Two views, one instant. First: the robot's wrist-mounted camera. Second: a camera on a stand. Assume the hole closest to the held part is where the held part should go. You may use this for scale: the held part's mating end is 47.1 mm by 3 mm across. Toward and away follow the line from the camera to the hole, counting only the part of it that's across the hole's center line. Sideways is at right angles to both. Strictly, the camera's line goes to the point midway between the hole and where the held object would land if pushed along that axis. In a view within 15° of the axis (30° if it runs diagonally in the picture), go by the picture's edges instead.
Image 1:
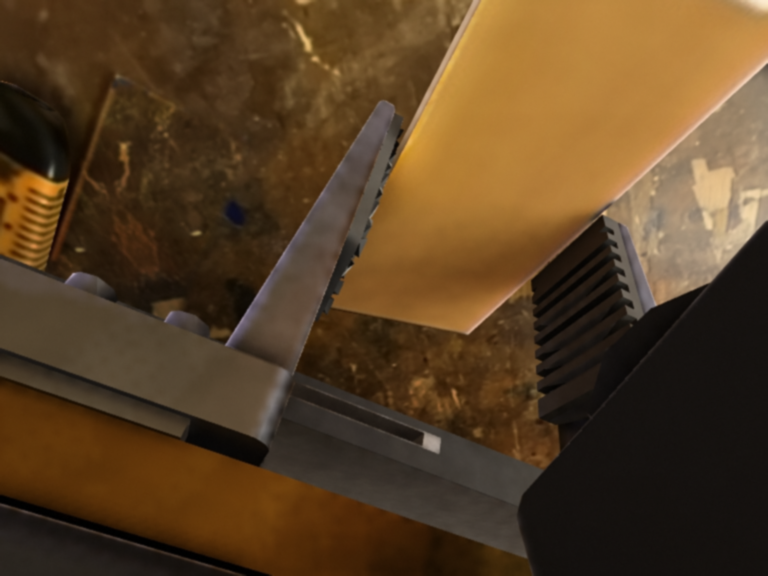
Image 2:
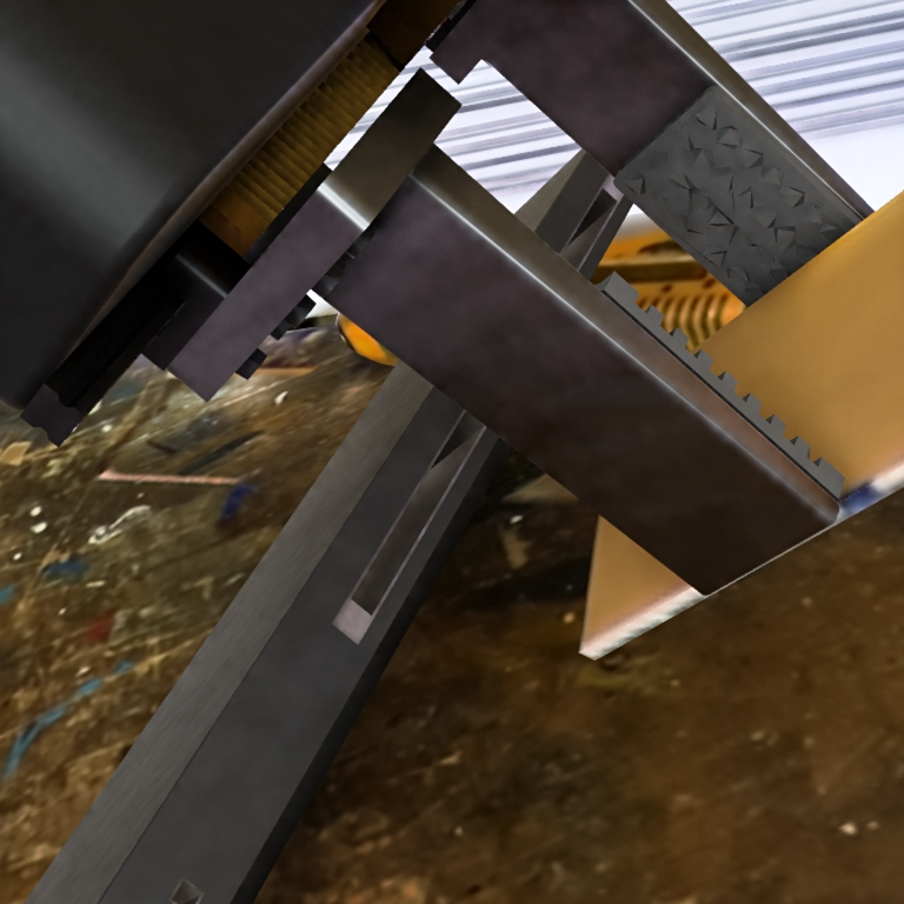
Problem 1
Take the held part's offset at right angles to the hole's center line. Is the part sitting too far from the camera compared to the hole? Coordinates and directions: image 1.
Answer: Yes
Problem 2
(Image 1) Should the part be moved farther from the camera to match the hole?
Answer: No
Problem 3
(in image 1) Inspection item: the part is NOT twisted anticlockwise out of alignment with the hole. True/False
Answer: False
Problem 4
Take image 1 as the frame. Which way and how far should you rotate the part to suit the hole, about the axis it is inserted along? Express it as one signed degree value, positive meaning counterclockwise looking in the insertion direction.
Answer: -15°
